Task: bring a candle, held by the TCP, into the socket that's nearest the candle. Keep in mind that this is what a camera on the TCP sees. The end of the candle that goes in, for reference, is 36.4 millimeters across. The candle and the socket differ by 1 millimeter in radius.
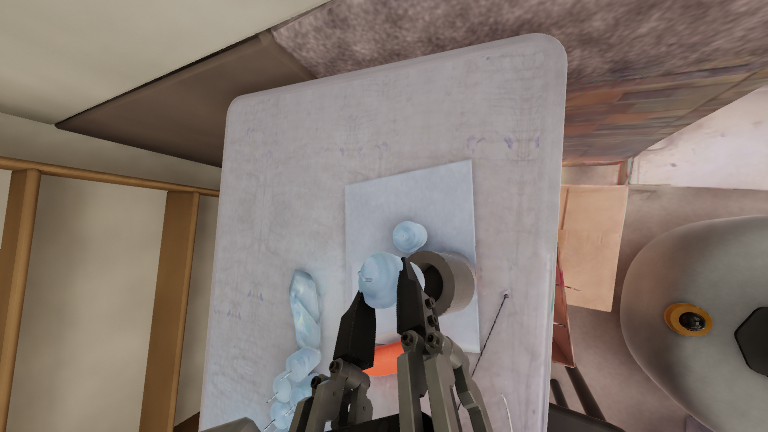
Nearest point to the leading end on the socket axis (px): (404, 283)
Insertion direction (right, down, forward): [0.64, 0.21, 0.74]
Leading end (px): (406, 282)

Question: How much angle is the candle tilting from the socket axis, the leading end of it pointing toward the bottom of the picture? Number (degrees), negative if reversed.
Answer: +3.1
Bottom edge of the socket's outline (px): (425, 305)
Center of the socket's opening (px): (424, 283)
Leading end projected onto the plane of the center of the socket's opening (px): (426, 282)
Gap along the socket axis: 32.6 mm
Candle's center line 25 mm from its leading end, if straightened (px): (387, 282)

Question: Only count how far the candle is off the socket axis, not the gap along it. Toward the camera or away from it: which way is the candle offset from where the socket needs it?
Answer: Toward

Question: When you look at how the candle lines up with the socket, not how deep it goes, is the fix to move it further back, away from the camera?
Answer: Yes
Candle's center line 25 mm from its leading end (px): (391, 280)
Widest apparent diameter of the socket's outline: 43 px
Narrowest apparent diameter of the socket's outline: 36 px
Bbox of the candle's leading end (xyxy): [389, 262, 425, 303]
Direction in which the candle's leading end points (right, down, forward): [0.54, 0.29, 0.79]

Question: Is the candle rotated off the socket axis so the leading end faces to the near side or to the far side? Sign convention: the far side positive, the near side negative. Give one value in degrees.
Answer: +7.1
